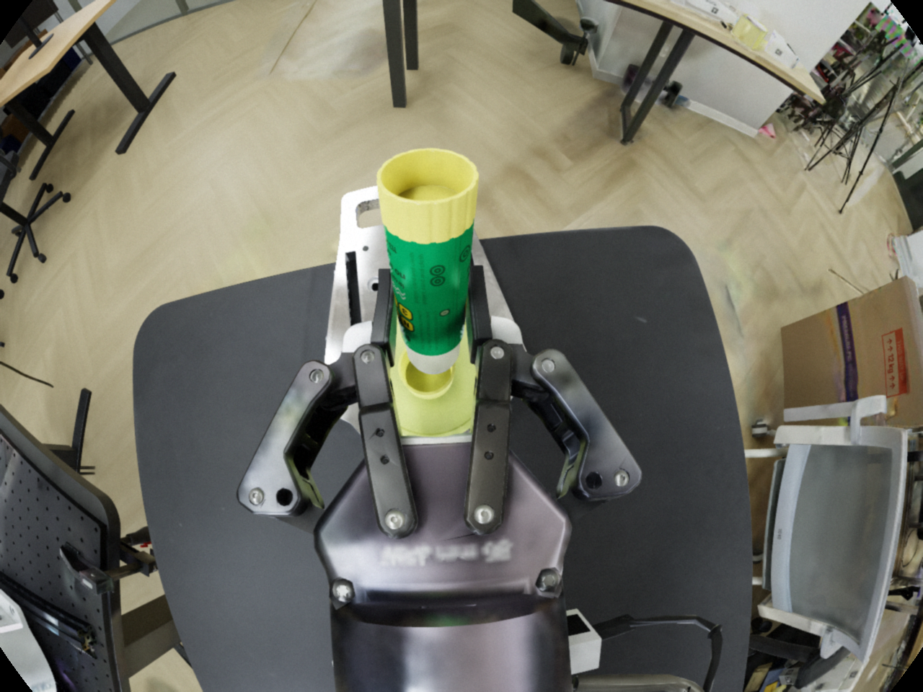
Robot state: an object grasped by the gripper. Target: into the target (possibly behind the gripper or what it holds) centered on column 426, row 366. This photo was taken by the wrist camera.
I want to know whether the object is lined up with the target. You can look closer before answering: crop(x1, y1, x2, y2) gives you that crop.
crop(350, 210, 610, 470)
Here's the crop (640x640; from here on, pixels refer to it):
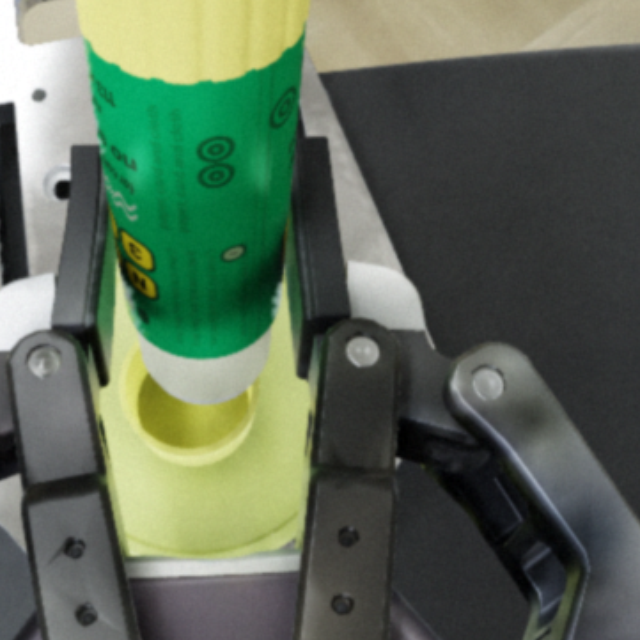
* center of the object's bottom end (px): (205, 353)
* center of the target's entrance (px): (188, 385)
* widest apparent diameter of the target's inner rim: 127 px
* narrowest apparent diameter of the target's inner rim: 122 px
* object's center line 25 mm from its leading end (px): (203, 289)
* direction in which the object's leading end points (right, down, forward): [-0.04, 0.50, 0.86]
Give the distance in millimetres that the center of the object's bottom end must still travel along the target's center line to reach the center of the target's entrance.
Hard to tell from nearly end-on: about 0 to 16 mm. A side view would help.
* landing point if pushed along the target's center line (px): (206, 359)
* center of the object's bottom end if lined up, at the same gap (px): (187, 380)
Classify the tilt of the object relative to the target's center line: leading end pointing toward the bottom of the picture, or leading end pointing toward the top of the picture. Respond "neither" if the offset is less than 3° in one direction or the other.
down
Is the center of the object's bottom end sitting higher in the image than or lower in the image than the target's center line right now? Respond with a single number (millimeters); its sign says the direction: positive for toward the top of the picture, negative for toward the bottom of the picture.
+6
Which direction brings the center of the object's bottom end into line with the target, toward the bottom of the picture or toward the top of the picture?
down
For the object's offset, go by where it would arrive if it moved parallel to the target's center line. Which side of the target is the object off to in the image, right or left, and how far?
Right, 4 mm
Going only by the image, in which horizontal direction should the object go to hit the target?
Leftward
